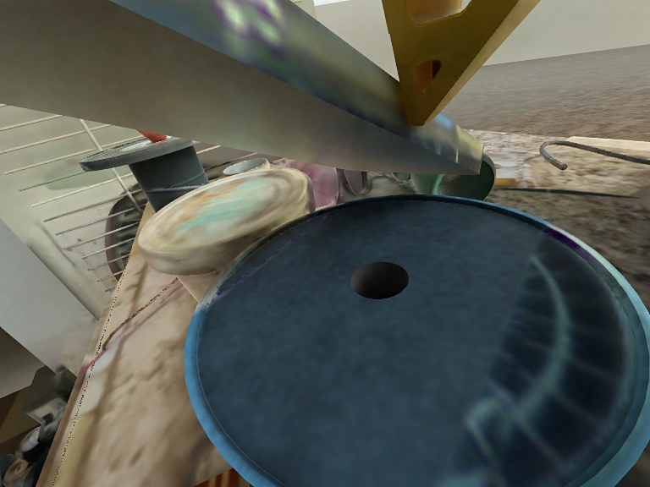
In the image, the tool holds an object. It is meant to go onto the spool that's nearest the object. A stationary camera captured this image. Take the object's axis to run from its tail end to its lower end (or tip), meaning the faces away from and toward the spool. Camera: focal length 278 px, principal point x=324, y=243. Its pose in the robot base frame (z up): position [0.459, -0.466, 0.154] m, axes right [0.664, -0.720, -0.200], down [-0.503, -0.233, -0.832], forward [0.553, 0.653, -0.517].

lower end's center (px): x=317, y=149
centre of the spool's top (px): x=377, y=278
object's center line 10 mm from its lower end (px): x=319, y=121
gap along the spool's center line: 40.4 mm
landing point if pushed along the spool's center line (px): x=337, y=241
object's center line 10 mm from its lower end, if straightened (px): x=311, y=121
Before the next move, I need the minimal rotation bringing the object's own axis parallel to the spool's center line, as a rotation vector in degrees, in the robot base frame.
[3, -26, 0]
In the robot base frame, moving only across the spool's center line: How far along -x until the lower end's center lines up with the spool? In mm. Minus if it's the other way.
12.2
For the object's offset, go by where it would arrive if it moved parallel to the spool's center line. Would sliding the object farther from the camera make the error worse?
Yes
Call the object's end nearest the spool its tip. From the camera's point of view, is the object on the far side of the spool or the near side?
The far side
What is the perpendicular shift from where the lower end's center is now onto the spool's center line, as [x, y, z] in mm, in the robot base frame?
[-12.2, -29.4, 0.0]
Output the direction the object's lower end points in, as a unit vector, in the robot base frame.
[-0.44, -0.04, -0.90]
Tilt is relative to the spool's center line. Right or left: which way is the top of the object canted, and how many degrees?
Right, 16 degrees
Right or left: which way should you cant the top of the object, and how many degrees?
Left, 16 degrees
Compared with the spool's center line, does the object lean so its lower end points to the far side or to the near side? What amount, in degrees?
near side, 21°
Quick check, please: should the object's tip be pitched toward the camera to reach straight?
No
